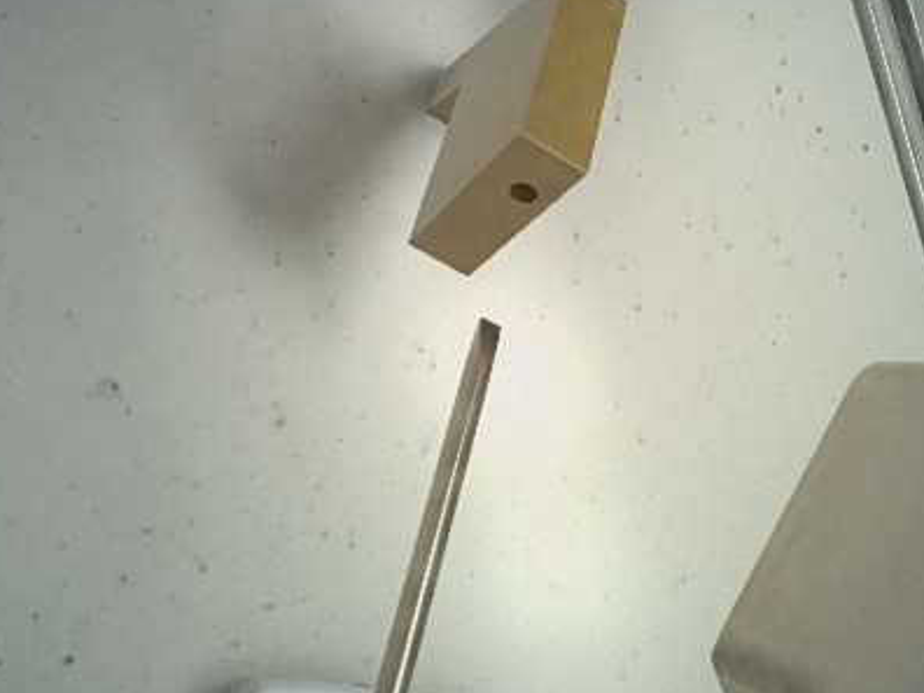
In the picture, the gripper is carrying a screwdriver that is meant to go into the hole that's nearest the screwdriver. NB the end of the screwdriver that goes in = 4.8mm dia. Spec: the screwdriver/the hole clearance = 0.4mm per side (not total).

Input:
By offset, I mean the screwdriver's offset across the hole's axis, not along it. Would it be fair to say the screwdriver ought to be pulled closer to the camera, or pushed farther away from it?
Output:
pulled
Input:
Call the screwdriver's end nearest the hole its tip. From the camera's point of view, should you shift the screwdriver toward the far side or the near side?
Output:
The near side
